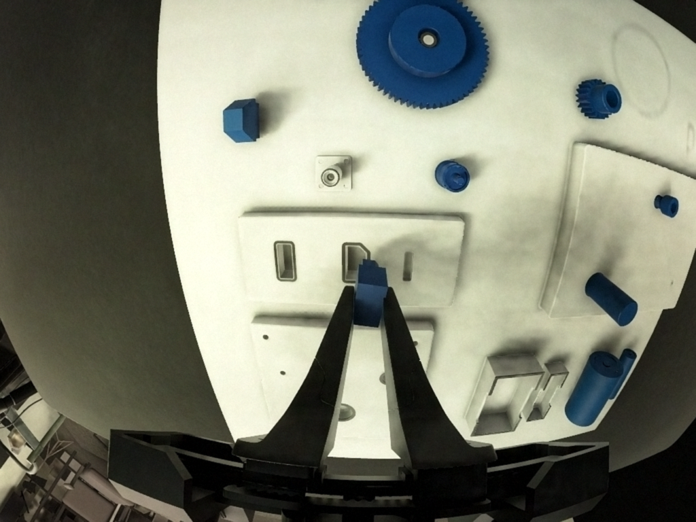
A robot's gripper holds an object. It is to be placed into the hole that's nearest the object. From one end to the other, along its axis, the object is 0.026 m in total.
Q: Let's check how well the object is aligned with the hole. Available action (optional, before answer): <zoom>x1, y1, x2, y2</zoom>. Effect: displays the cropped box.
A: <zoom>320, 230, 420, 330</zoom>
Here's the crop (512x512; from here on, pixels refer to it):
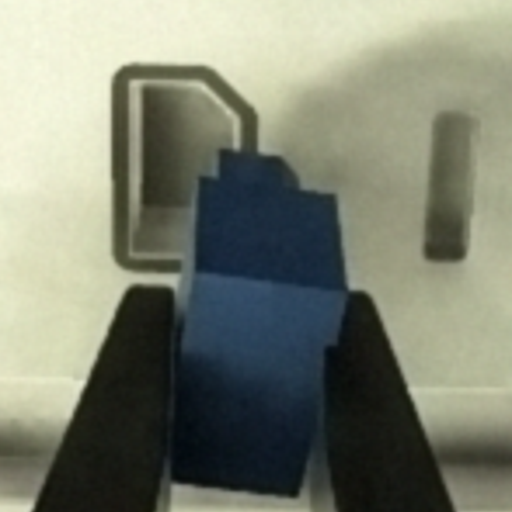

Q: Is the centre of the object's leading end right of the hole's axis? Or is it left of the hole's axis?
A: right

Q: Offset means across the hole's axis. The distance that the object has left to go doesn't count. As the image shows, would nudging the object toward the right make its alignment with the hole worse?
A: Yes

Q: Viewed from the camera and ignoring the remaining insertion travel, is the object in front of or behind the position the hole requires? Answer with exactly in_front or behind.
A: behind

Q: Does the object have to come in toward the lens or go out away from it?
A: in

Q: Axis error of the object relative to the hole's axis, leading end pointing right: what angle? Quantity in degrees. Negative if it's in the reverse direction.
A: -1

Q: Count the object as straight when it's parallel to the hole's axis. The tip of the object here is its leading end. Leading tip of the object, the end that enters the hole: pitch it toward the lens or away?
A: Away

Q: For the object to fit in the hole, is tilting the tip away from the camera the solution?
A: Yes
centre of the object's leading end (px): x=246, y=230
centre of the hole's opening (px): x=184, y=172
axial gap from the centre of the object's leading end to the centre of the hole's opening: 10 mm
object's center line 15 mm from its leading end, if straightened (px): x=246, y=306
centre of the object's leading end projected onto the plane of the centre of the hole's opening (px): x=245, y=186
